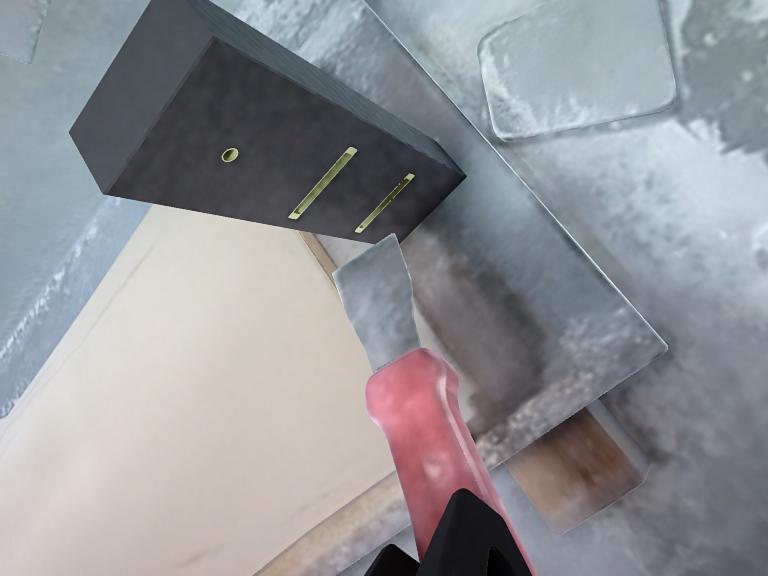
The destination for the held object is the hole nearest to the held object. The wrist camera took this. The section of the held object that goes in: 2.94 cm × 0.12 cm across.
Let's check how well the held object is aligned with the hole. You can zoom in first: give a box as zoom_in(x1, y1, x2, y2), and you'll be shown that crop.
zoom_in(270, 166, 680, 576)
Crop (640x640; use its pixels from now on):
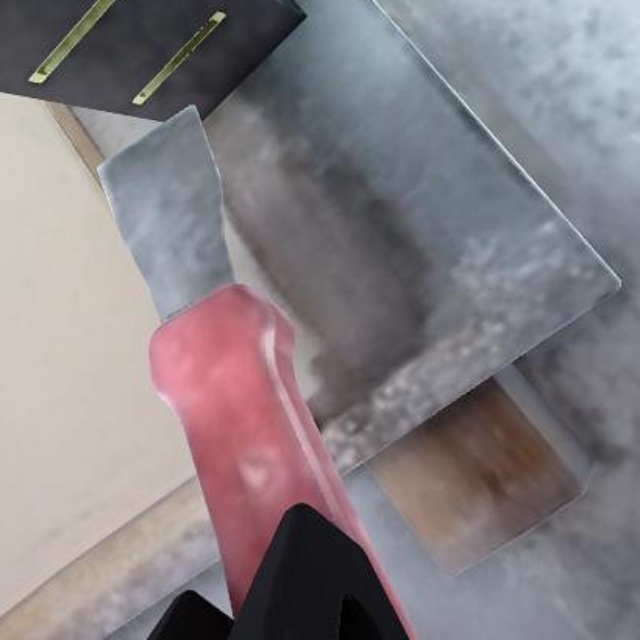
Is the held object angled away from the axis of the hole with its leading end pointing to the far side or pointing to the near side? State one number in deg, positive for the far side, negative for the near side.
25
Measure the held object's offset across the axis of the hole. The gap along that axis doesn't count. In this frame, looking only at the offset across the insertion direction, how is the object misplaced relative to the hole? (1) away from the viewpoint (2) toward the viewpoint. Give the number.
1
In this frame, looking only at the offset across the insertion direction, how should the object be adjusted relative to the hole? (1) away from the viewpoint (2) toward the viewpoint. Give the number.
2
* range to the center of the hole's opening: 22.5 cm
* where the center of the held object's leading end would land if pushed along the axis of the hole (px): (77, 45)
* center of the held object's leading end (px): (144, 136)
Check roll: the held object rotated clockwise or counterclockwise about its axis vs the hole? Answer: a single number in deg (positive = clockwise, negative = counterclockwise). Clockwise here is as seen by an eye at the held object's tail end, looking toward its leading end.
12
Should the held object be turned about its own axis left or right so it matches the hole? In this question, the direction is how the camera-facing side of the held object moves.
left
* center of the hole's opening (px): (81, 28)
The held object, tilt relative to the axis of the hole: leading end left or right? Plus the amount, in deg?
11 deg right
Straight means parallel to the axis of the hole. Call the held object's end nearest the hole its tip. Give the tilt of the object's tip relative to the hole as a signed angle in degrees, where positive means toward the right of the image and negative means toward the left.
+11°
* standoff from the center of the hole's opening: 32 mm
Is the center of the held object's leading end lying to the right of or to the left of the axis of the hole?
left
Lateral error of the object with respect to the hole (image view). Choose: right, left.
Left
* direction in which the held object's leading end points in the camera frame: [-0.25, -0.68, 0.69]
